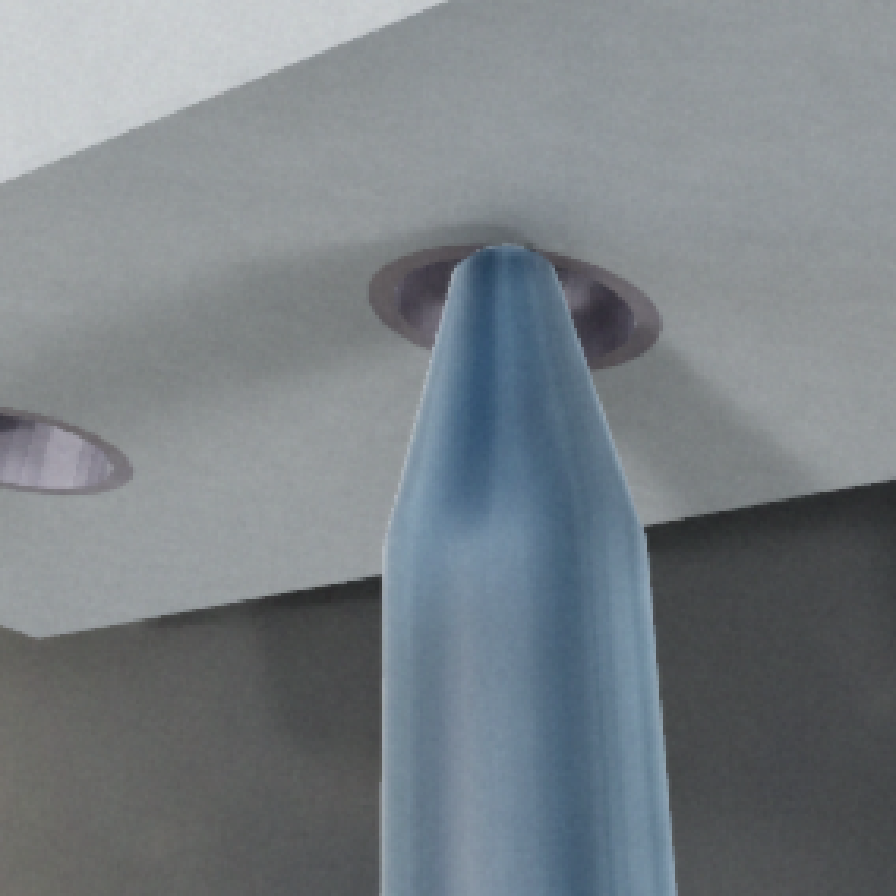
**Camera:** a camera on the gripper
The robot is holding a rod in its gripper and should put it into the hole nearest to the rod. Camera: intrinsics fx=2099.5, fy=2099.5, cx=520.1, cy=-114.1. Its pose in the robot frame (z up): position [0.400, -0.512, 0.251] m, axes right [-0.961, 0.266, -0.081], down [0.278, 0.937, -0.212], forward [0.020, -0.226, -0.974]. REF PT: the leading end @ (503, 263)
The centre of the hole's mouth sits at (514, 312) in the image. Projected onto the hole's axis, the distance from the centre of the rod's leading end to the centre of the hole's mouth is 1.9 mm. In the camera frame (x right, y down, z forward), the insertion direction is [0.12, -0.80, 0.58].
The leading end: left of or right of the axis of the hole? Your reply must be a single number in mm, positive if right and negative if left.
-1.1
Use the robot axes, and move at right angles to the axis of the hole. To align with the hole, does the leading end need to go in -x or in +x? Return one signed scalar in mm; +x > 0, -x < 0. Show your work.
Move right ≈ 1.1 mm, along [-0.92, 0.39, -0.09]
Move away from the camera ≈ 11.3 mm, along [0.23, 0.34, -0.91]
x: 1.1 × -0.92 + 11.3 × 0.23 = 1.6 mm
Final answer: +1.6
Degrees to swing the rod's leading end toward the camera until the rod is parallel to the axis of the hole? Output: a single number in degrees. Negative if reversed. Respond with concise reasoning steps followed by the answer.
If it were straight, the rod would be seen about 64° from end-on
It's seen about 56° from end-on
Its rear end leans 64 - 56 = 8° toward the camera, so its leading end points away from the camera
Final answer: +8
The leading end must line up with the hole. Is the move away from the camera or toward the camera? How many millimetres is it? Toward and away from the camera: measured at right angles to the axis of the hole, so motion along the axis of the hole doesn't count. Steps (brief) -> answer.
Leading end at (503, 263), hole at (514, 312)
Gap along the axis ≈ 1.9 mm
Pushed straight in, it lands at (507, 235)
Its miss has a component of 75.1 px toward the camera
Scale that way ≈ 6.64 px/mm
Offset = 75.1 / 6.64 = 11.3 mm
Final answer: Away, 11.3 mm
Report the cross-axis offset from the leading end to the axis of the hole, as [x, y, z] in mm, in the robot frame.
[1.7, 4.3, -10.4]
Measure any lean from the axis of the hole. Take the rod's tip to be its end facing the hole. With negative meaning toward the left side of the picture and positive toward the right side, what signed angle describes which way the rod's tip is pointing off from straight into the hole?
-8°
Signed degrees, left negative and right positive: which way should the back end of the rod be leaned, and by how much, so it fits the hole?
-8°
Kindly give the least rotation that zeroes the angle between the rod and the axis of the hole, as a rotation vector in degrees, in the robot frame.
[-6, 6, -8]
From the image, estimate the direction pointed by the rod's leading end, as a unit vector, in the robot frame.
[-0.15, -0.84, -0.52]
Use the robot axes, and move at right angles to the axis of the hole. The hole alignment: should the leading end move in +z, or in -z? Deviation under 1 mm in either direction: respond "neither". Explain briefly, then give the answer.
Move right ≈ 1.1 mm, along [-0.92, 0.39, -0.09]
Move away from the camera ≈ 11.3 mm, along [0.23, 0.34, -0.91]
z: 1.1 × -0.09 + 11.3 × -0.91 = -10.4 mm
Final answer: -z
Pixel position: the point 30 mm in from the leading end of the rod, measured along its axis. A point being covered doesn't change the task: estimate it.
(522, 744)
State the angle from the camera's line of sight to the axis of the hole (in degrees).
66°
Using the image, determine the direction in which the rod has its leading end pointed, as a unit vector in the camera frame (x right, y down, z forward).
[-0.04, -0.72, 0.69]
